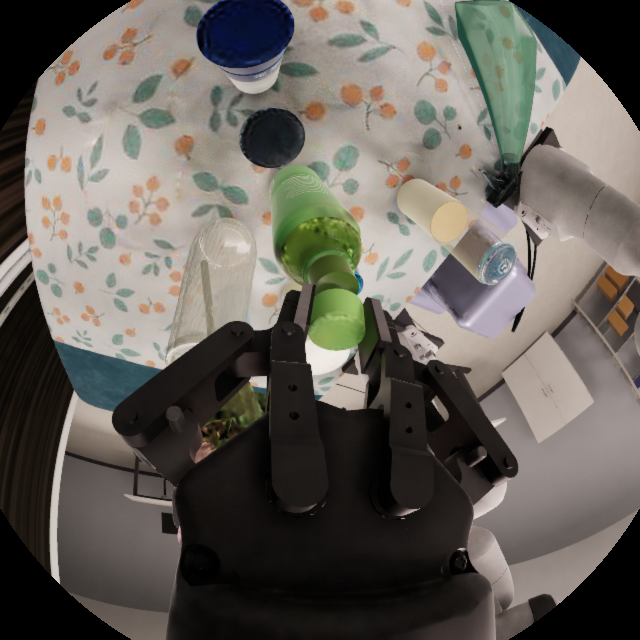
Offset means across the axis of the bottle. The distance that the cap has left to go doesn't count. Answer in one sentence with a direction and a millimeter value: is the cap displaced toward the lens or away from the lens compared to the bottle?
It is displaced 5.2 mm away from the lens.
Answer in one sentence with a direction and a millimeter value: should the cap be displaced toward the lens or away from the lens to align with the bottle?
It should be displaced 5.2 mm toward the lens.
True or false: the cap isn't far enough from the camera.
False
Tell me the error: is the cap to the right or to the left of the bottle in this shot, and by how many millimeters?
To the left, 3.3 millimeters
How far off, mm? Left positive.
3.3 mm
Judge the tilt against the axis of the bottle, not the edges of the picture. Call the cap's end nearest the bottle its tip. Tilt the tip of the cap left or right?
Left
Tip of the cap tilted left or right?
Right
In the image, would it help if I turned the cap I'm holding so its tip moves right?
No
